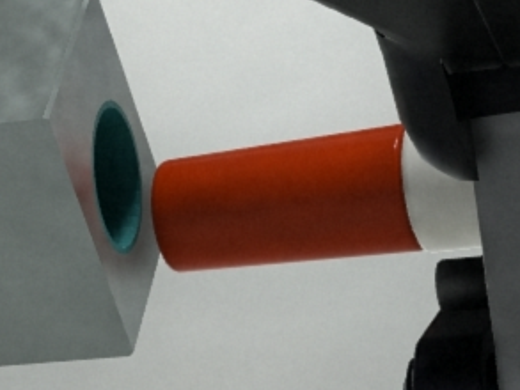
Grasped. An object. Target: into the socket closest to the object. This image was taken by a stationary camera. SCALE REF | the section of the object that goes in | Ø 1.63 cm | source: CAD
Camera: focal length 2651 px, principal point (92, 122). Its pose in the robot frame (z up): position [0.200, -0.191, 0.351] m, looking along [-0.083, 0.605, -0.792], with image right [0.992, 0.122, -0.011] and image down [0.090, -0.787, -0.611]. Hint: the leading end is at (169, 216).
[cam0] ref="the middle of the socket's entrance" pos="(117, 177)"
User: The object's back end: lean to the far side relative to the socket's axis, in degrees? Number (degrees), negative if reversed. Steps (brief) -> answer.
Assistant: Leading end at (169, 216)
30 mm back along its center line: (382, 190)
If it were straight, that would be at (385, 196)
The difference has a component of 2.2 px to the near side
At about 1.68 px/mm, that's 2.2 / 1.68 = 1.3 mm
Its back end leans asin(1.3 / 30) = 2° that way, so its leading end points to the far side
Final answer: -2
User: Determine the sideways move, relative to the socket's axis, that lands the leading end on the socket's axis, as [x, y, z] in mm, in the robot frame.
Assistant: [-3.6, -1.5, 11.1]
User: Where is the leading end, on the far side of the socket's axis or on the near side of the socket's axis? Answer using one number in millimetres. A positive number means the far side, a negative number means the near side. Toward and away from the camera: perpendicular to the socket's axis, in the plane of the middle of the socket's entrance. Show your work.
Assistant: Leading end at (169, 216), socket at (117, 177)
Gap along the axis ≈ 3.5 mm
Pushed straight in, it lands at (145, 219)
Its miss has a component of 23.3 px to the far side
Scale that way ≈ 2.31 px/mm
Offset = 23.3 / 2.31 = 10.1 mm
Final answer: +10.1
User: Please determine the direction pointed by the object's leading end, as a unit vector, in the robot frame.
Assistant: [-0.94, 0.01, -0.35]
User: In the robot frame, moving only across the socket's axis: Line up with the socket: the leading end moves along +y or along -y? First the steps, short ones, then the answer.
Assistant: Move toward the bottom of the picture ≈ -6.0 mm, along [0.19, -0.79, -0.58]
Move to the far side ≈ -10.1 mm, along [0.24, 0.61, -0.75]
y: -6.0 × -0.79 + -10.1 × 0.61 = -1.4 mm
Final answer: -y
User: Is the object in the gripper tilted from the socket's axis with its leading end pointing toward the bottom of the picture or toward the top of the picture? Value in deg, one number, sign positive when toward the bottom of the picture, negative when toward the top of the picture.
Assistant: +1
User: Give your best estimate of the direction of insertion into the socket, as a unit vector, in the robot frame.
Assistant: [-0.95, 0.00, -0.31]
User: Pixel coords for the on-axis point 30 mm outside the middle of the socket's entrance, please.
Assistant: (337, 155)
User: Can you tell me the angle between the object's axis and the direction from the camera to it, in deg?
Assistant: 70°
